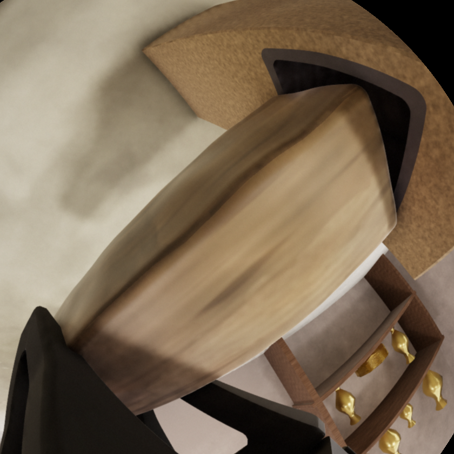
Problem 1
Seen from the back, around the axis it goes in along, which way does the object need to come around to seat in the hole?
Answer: Clockwise

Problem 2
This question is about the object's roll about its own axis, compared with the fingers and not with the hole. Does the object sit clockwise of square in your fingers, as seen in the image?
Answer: No

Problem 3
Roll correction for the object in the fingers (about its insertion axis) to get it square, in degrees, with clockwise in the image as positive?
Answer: 16.2°

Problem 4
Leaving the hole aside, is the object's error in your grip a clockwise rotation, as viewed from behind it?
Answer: No

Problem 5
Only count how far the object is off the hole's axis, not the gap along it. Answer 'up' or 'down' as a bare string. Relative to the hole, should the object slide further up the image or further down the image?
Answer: up

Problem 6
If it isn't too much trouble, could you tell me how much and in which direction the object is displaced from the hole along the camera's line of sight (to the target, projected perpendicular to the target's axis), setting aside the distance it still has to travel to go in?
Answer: 2 mm away from the camera

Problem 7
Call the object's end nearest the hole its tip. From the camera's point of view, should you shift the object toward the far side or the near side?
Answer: The near side
